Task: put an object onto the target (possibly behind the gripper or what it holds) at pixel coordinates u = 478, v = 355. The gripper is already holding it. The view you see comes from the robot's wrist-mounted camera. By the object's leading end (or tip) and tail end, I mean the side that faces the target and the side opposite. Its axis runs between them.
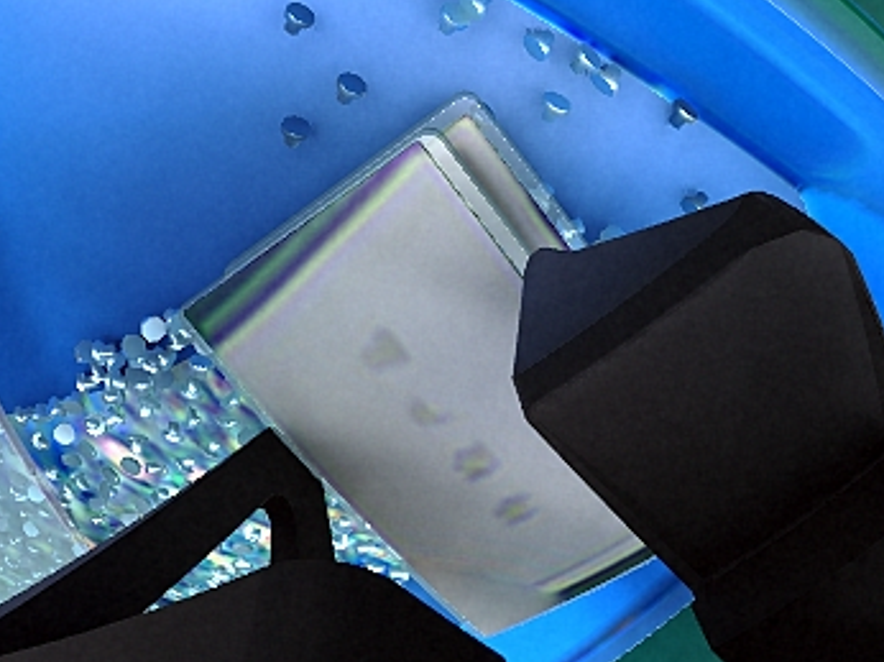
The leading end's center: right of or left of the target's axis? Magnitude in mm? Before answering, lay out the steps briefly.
Leading end at (466, 434), target at (478, 355)
Gap along the axis ≈ 22.3 mm
Pushed straight on, it lands at (460, 368)
Its miss has a component of 18.9 px left
Scale that way ≈ 4.74 px/mm
Offset = 18.9 / 4.74 = 4.0 mm
=> Left, 4.0 mm
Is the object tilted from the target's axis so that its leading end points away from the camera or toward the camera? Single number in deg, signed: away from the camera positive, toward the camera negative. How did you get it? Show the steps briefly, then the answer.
Leading end at (466, 434)
10 mm back along its center line: (465, 465)
If it were straight, that would be at (469, 470)
The difference has a component of 5.0 px toward the camera
At about 4.11 px/mm, that's 5.0 / 4.11 = 1.2 mm
Its tail end leans asin(1.2 / 10) = 7° that way, so its leading end points away from the camera
=> 7
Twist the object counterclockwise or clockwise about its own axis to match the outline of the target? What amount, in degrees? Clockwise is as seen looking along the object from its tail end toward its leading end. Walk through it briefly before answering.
Across its leading end, its midline runs from (342, 500) to (603, 349)
Matched to the target, that would run from (342, 500) to (603, 348)
So it's rolled about 0°
=> 0 deg
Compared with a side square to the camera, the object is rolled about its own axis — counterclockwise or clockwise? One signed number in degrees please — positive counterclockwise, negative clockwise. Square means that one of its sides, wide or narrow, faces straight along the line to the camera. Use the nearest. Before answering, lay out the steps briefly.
Across its leading end, its midline runs from (342, 500) to (603, 349)
Square to the camera, that would run from (308, 427) to (624, 430)
So it's rolled about 36° counterclockwise
=> 36
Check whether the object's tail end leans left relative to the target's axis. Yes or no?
Yes
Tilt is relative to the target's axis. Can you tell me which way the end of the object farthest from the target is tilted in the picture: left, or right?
Left
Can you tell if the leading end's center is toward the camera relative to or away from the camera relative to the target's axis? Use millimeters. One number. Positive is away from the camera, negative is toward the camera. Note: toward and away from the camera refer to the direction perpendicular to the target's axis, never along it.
3.0
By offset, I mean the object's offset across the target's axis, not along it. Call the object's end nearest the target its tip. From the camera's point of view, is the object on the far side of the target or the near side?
The far side
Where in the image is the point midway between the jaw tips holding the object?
(417, 375)
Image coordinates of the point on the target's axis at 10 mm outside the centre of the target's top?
(481, 381)
